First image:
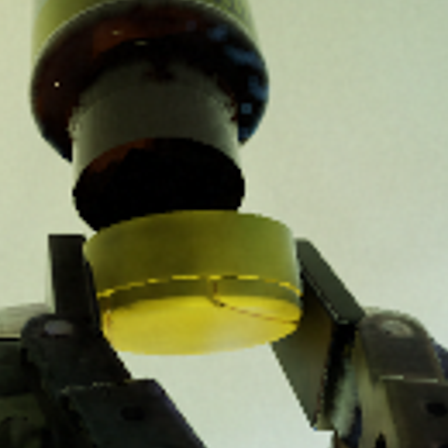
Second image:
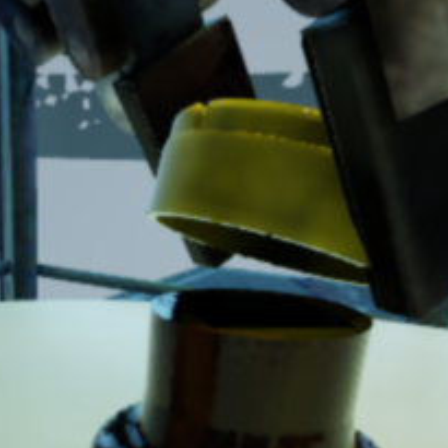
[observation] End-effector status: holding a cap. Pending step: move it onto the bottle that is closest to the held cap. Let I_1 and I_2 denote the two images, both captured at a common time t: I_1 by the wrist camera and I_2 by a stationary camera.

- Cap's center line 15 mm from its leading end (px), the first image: (193, 326)
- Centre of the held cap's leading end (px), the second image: (266, 251)
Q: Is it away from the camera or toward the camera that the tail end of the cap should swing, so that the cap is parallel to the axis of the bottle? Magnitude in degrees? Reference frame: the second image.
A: Toward, 14°
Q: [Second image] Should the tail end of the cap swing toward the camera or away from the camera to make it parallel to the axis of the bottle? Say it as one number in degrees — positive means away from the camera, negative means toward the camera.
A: -14
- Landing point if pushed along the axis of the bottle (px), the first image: (184, 214)
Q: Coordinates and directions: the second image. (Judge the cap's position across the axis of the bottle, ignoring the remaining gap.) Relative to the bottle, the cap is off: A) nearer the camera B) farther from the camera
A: B
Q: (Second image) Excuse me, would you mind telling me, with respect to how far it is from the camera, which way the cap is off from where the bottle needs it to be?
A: Too far from the camera
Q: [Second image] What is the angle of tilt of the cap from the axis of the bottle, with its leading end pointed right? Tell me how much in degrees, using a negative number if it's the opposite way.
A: -12
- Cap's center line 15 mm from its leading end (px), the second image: (300, 154)
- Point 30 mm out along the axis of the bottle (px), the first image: (170, 337)
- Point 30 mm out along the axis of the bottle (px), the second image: (286, 87)
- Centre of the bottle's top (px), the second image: (257, 310)
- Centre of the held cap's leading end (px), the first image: (188, 246)
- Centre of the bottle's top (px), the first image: (159, 196)
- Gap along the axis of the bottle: 8 mm
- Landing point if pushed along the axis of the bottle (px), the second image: (260, 300)
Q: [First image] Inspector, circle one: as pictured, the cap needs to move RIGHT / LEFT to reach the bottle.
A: Left
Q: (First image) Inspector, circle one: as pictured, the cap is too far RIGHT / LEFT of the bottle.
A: Right
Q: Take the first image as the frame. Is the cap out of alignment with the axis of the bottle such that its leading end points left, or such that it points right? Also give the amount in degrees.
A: Right, 1°
